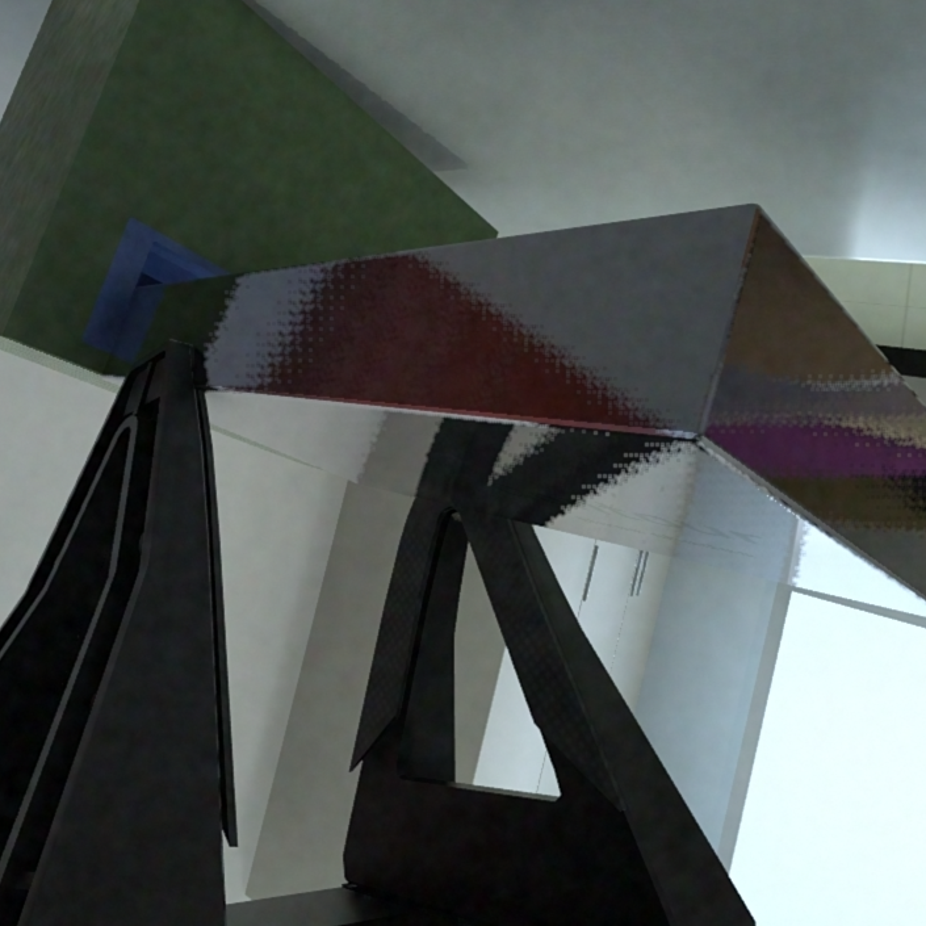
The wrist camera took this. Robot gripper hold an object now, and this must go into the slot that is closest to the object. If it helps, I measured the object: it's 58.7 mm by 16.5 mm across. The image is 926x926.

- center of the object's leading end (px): (259, 396)
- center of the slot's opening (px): (265, 356)
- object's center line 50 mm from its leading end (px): (449, 416)
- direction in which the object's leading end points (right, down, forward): [-0.61, -0.06, 0.79]
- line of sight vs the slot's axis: 38°
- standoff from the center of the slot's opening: 5 mm
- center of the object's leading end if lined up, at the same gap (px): (281, 359)
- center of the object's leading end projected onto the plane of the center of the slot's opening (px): (244, 392)
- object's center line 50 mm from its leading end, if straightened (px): (474, 443)

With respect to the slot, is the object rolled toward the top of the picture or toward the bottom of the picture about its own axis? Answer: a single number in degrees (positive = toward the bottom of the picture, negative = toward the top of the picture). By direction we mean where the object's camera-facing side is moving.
-2

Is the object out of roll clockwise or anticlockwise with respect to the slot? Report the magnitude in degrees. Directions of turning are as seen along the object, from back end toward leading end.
clockwise, 2°

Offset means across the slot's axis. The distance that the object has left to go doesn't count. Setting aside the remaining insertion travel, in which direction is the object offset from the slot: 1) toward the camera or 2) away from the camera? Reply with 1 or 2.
1

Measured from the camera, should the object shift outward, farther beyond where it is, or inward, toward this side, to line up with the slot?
Outward

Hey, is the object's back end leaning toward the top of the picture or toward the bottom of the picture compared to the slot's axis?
up

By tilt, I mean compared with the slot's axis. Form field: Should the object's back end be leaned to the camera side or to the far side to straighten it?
The back end should be leaned 7° to the far side.

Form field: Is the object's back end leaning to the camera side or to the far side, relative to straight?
The back end leans 7° to the camera side.
